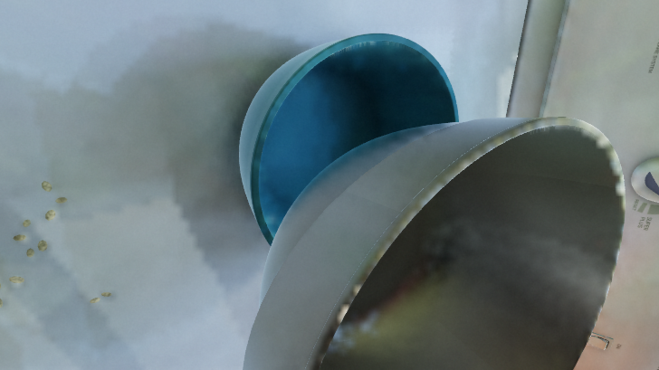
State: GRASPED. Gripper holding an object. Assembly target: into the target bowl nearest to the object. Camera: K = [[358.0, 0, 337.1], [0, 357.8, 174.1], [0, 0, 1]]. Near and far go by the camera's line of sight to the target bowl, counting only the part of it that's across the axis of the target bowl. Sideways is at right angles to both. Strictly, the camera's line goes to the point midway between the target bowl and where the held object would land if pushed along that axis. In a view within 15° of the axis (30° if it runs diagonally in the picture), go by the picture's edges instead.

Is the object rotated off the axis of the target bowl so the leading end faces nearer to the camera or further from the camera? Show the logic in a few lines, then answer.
Leading end at (361, 243)
50 mm back along its center line: (467, 324)
If it were straight, that would be at (466, 332)
The difference has a component of 3.3 px nearer to the camera
At about 1.67 px/mm, that's 3.3 / 1.67 = 2.0 mm
Its tail end leans asin(2.0 / 50) = 2° that way, so its leading end points further from the camera
Final answer: further
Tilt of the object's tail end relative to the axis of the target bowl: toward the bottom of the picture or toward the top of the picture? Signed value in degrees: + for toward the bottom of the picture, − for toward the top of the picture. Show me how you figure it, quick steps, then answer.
Leading end at (361, 243)
50 mm back along its center line: (467, 324)
If it were straight, that would be at (466, 332)
The difference has a component of 7.1 px toward the top of the picture
At about 3.68 px/mm, that's 7.1 / 3.68 = 1.9 mm
Its tail end leans asin(1.9 / 50) = 2° that way, so its leading end points toward the bottom of the picture
Final answer: -2
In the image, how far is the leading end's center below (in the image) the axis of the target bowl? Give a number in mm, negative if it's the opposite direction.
29.6
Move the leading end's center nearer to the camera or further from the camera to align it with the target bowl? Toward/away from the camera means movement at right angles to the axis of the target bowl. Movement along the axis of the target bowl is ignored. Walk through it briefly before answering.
Leading end at (361, 243), target bowl at (372, 166)
Gap along the axis ≈ 31.0 mm
Pushed straight in, it lands at (321, 210)
Its miss has a component of 18.2 px nearer to the camera
Scale that way ≈ 1.63 px/mm
Offset = 18.2 / 1.63 = 11.2 mm
Final answer: further
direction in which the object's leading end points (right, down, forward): [-0.52, -0.28, 0.80]
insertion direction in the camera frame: [-0.53, -0.33, 0.78]
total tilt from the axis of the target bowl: 3°
